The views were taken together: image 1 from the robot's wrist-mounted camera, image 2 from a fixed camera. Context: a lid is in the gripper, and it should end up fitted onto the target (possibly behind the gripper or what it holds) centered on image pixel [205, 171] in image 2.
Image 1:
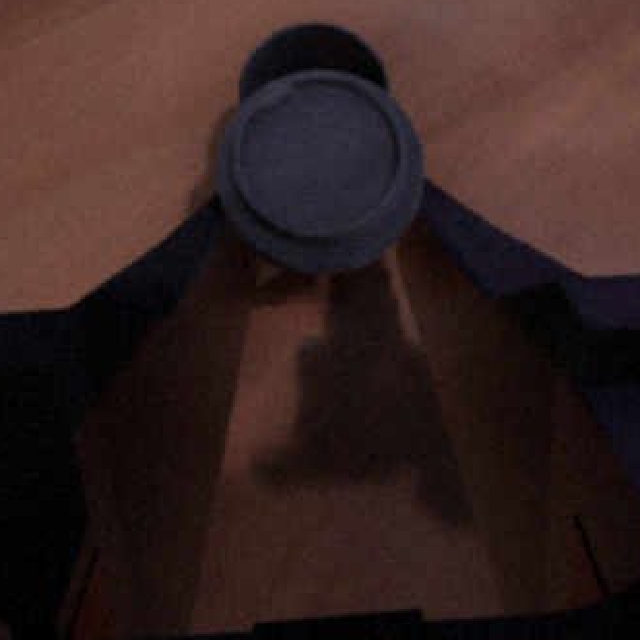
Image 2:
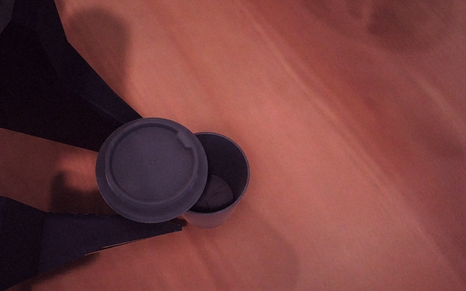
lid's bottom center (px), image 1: (320, 165)
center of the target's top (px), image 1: (313, 87)
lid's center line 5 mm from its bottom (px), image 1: (319, 153)
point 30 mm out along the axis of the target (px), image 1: (309, 7)
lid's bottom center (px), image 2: (152, 169)
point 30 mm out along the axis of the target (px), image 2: (205, 135)
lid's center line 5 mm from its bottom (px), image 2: (152, 163)
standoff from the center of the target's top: 5 mm
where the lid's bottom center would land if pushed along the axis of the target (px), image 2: (154, 174)
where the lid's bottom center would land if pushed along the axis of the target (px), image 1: (320, 173)

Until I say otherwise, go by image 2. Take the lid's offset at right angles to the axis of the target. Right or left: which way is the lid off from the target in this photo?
It's off to the left.

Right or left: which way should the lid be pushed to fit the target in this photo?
It should be pushed to the right.

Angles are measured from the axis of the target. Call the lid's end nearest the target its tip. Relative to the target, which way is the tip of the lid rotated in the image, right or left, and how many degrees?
Left, 5 degrees

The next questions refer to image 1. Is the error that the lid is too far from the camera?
No

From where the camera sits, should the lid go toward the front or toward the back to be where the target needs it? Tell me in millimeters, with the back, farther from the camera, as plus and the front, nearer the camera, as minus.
+18 mm

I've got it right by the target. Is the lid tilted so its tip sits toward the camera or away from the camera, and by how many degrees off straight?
Tip toward the camera, 5°

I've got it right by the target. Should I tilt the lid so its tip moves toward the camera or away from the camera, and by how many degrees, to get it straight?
Tip away from the camera, 5°
